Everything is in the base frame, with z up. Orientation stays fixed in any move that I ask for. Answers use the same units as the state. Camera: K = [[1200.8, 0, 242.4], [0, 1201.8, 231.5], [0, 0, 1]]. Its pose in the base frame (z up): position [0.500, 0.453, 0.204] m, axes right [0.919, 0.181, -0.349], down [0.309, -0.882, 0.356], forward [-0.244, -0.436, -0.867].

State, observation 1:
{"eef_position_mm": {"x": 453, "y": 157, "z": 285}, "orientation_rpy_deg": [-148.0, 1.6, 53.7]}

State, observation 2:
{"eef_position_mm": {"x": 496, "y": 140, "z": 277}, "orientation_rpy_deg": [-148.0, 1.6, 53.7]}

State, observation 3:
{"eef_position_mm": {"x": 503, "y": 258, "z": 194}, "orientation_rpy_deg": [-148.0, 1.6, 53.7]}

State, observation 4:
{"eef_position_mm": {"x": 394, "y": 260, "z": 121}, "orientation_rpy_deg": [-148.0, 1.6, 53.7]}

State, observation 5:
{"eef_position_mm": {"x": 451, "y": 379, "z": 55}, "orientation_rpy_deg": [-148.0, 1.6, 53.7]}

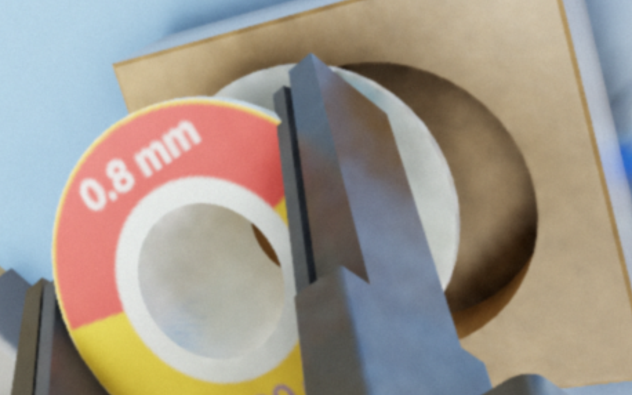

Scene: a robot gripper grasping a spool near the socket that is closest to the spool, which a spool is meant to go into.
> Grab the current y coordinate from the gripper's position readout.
379

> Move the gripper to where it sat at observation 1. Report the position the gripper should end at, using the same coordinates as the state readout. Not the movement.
{"x": 453, "y": 157, "z": 285}

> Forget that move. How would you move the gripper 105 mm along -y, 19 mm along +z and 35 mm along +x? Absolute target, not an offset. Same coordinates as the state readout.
{"x": 486, "y": 274, "z": 74}

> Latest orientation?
[-148.0, 1.6, 53.7]
